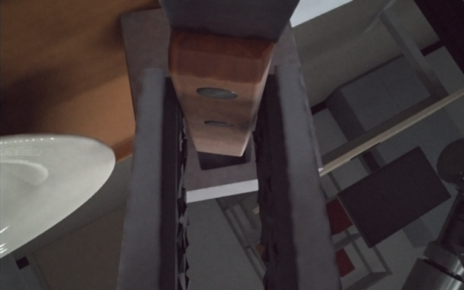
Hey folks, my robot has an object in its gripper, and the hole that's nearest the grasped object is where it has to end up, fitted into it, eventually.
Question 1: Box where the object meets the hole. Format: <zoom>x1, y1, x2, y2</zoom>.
<zoom>130, 80, 300, 250</zoom>
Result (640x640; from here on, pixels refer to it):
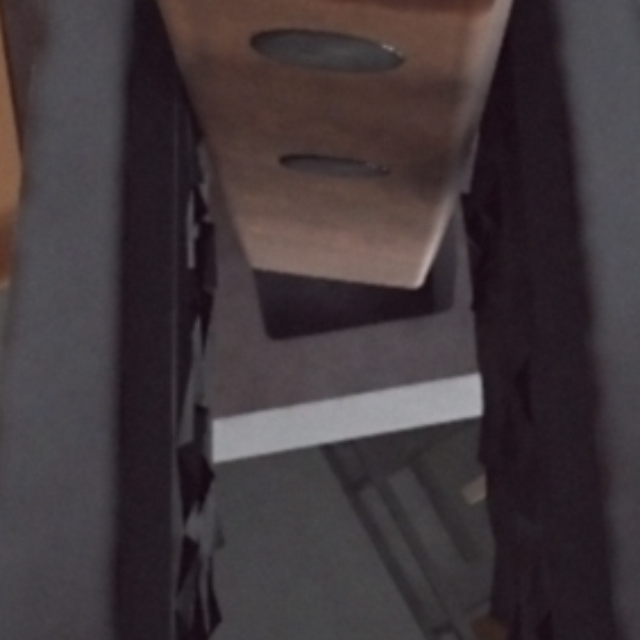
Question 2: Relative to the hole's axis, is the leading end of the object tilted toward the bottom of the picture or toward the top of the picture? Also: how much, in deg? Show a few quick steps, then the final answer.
Leading end at (348, 224)
50 mm back along its center line: (350, 111)
If it were straight, that would be at (396, 23)
The difference has a component of 87.3 px toward the bottom of the picture
At about 16.73 px/mm, that's 87.3 / 16.73 = 5.2 mm
Its back end leans asin(5.2 / 50) = 6° that way, so its leading end points toward the top of the picture
So: 6° up
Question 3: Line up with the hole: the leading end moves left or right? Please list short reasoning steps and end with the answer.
Leading end at (348, 224), hole at (356, 257)
Gap along the axis ≈ 15.0 mm
Pushed straight in, it lands at (339, 262)
Its miss has a component of 17.2 px left
Scale that way ≈ 10.98 px/mm
Offset = 17.2 / 10.98 = 1.6 mm
So: right
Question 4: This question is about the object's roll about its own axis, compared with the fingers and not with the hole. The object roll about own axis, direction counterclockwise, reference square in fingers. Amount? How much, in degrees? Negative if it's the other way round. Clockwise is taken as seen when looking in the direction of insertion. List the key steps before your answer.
Across its leading end, its midline runs from (257, 213) to (439, 235)
Square in the fingers, that would run from (257, 227) to (439, 221)
So it's rolled about 9° clockwise
So: -9
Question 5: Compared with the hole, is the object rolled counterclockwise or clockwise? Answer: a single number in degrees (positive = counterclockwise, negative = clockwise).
-17
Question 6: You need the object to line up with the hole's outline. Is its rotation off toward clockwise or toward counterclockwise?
It's off toward clockwise.
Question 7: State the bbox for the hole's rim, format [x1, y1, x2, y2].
[245, 177, 456, 340]
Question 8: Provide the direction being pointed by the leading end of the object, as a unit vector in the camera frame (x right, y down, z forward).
[-0.02, 0.12, 0.99]
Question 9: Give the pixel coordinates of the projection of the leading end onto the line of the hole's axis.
(367, 219)
